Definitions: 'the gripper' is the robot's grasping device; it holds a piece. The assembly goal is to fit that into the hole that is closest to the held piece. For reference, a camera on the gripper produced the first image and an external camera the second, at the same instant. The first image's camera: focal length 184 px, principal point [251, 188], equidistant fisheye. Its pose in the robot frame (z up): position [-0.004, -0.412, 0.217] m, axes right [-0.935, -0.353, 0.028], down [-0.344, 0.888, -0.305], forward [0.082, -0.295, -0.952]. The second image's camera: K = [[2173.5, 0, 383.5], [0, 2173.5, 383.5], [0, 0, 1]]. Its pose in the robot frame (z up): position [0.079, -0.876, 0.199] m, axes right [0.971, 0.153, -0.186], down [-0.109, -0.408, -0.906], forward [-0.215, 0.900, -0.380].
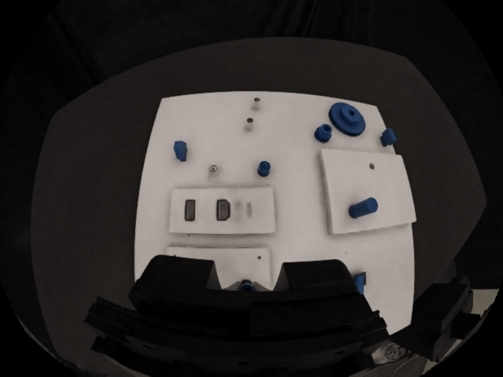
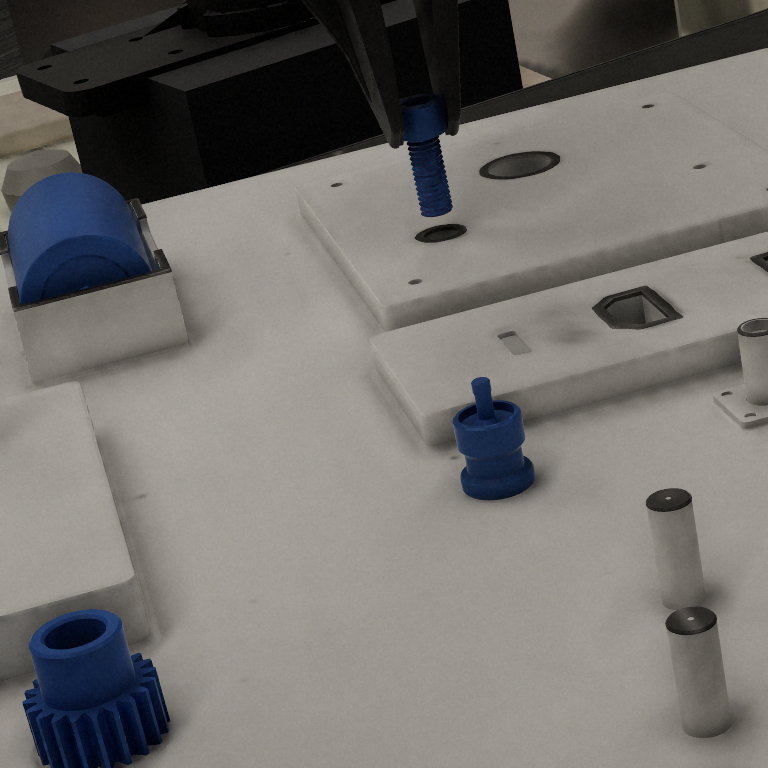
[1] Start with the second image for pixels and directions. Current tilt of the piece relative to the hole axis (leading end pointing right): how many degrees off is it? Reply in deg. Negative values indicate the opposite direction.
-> -1
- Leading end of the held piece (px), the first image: [246, 285]
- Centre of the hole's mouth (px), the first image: [246, 285]
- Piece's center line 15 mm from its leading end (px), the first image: [246, 288]
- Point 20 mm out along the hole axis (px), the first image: [246, 289]
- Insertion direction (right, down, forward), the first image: [-0.03, 0.30, 0.95]
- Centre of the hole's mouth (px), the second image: [441, 233]
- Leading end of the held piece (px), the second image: [437, 211]
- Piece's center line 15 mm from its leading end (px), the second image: [427, 154]
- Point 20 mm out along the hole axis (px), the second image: [426, 156]
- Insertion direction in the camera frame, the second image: [0.19, 0.91, 0.38]
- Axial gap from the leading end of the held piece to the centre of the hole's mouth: 6 mm
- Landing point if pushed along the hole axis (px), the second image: [441, 235]
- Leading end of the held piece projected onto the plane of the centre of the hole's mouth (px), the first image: [246, 283]
